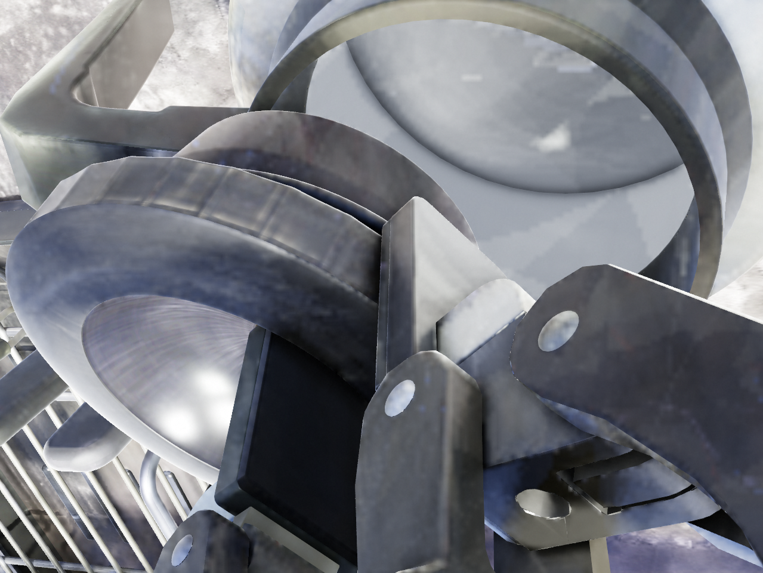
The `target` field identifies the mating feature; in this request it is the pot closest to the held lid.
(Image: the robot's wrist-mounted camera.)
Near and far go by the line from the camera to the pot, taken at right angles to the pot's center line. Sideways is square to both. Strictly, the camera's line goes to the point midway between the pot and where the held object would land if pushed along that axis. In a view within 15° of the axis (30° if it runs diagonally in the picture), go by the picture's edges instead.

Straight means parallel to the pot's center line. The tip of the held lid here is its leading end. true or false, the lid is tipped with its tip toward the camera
true

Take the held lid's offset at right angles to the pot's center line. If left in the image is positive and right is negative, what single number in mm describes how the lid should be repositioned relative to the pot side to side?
-24.1 mm
